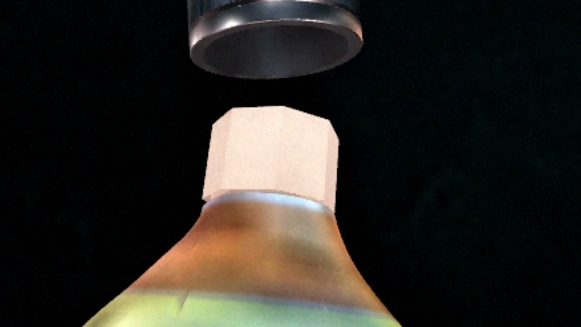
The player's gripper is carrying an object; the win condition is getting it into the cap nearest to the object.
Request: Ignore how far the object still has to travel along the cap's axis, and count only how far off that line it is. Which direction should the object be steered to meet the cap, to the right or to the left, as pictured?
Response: It should be steered to the right.
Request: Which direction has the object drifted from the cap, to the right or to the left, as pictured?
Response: It has drifted to the left.
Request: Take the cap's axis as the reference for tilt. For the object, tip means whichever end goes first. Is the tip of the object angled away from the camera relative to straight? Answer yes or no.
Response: yes
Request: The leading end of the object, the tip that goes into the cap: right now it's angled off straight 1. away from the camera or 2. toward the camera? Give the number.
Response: 1
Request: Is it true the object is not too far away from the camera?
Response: No
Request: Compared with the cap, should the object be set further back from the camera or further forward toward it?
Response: Further forward
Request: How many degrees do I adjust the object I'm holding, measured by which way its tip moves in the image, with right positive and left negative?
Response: -8.7°
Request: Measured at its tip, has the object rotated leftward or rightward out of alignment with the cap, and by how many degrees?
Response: Rightward, 8.7°
